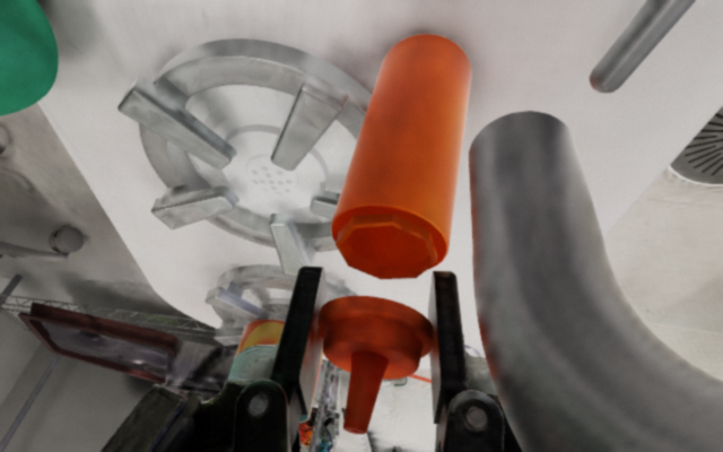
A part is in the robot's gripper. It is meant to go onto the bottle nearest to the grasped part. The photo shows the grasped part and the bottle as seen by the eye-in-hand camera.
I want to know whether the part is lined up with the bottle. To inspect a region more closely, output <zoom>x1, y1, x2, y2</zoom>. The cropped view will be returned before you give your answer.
<zoom>190, 72, 570, 452</zoom>
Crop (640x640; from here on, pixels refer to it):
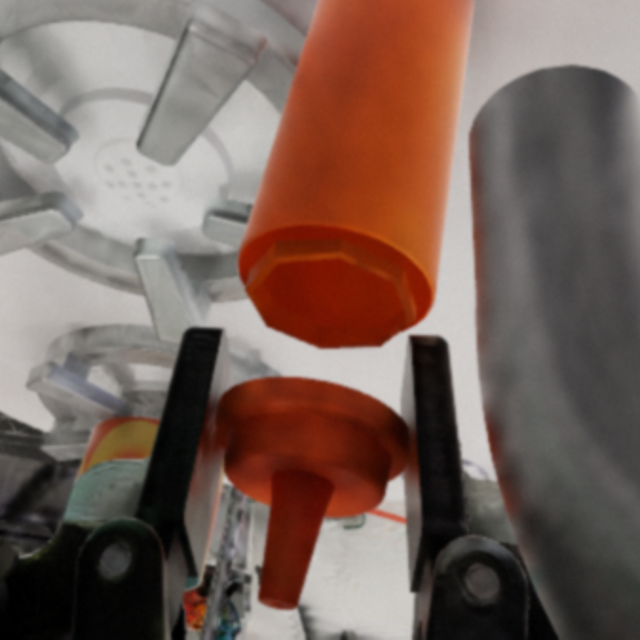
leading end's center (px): [312, 423]
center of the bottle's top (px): [328, 305]
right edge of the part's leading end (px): [410, 438]
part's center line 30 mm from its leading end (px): [288, 600]
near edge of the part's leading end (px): [320, 374]
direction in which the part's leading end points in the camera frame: [0.15, -0.77, 0.62]
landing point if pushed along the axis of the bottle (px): [322, 359]
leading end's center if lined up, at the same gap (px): [318, 374]
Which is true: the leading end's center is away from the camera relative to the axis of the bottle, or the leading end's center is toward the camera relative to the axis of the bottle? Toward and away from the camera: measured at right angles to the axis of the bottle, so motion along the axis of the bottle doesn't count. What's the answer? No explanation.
away
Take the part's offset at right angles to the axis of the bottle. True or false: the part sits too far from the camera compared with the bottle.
True
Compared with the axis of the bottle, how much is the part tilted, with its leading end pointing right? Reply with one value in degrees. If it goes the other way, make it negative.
-1
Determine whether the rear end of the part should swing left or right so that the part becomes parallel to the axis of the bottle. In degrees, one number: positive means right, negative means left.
-1
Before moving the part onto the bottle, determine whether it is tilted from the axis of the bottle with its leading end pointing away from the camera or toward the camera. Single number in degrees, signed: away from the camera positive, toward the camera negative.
+1
